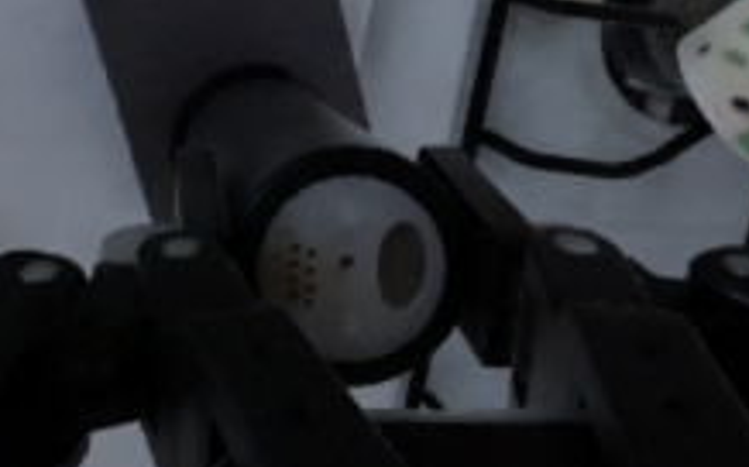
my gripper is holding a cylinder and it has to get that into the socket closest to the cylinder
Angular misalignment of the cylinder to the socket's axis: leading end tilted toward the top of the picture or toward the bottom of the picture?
down
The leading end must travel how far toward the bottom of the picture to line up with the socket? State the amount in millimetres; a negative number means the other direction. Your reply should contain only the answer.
-1.8
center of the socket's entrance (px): (253, 145)
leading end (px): (262, 158)
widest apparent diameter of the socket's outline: 170 px
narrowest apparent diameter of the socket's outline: 157 px
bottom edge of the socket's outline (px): (251, 225)
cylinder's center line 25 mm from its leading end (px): (277, 179)
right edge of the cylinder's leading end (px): (343, 157)
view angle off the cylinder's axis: 13 degrees
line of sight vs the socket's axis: 24 degrees
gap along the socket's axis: 4.8 mm
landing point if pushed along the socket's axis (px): (257, 152)
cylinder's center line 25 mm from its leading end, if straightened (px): (291, 195)
